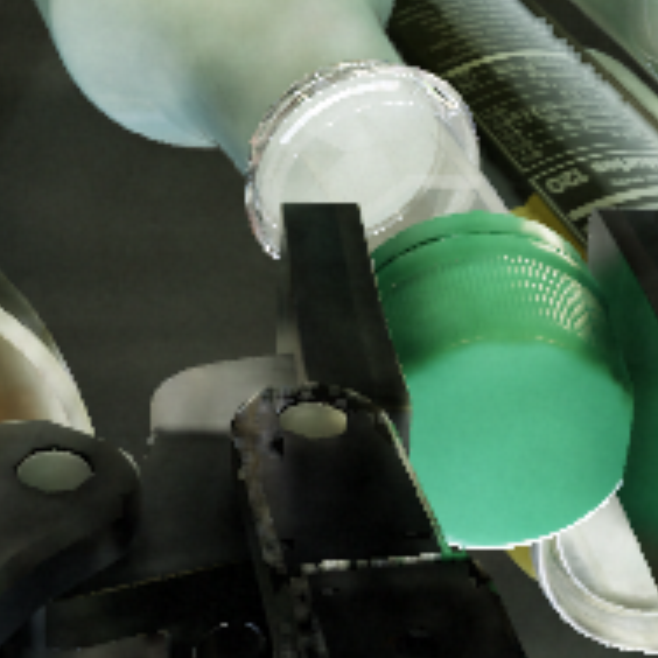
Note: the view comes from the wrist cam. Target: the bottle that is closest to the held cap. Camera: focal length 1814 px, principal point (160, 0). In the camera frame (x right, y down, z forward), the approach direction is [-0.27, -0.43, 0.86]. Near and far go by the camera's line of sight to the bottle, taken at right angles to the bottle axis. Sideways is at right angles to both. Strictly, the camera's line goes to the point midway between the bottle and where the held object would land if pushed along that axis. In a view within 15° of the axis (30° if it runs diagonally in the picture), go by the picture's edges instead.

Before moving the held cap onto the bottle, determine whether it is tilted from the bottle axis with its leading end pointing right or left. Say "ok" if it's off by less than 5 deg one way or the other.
Right

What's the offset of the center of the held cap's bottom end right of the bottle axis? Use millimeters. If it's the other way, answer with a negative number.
0.1

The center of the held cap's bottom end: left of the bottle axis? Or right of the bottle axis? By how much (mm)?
0.1 mm right
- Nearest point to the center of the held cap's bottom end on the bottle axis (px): (466, 320)
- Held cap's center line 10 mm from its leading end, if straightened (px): (512, 382)
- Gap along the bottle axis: 10.5 mm
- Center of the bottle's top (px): (423, 259)
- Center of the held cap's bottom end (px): (467, 318)
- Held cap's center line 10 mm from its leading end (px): (484, 386)
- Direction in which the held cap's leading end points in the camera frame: [0.00, -0.46, 0.89]
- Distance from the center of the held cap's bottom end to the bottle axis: 0.2 mm
